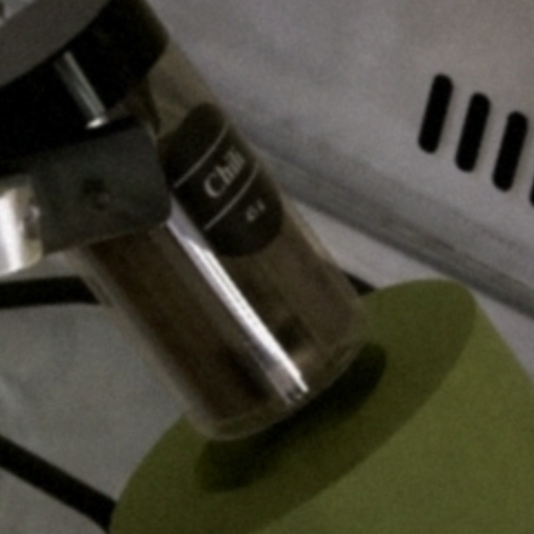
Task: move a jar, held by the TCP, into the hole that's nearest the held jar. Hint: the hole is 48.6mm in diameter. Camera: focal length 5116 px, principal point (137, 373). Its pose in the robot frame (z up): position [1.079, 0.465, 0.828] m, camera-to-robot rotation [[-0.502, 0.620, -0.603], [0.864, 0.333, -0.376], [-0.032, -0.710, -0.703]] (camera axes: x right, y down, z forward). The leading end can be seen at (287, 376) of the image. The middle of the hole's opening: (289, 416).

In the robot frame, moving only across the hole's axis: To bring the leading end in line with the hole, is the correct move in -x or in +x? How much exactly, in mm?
2.3 mm -x
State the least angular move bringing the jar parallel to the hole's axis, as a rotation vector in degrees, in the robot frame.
[0, 0, 0]
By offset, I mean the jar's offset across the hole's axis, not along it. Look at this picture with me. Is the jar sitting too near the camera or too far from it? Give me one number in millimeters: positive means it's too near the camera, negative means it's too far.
+8.9 mm
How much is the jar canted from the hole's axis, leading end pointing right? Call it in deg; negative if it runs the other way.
0.4
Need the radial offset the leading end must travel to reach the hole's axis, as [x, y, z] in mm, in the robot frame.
[-2.3, -7.6, -6.1]
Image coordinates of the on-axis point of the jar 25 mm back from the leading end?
(219, 284)
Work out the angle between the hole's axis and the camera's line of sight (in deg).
70.1
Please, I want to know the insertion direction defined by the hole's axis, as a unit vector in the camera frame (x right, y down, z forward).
[0.56, 0.76, 0.32]
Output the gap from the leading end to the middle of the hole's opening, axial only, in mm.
10.5
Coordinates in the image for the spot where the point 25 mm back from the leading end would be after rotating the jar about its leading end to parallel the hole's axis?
(220, 283)
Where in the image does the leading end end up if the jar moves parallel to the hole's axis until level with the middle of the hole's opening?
(315, 415)
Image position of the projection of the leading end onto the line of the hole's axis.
(261, 378)
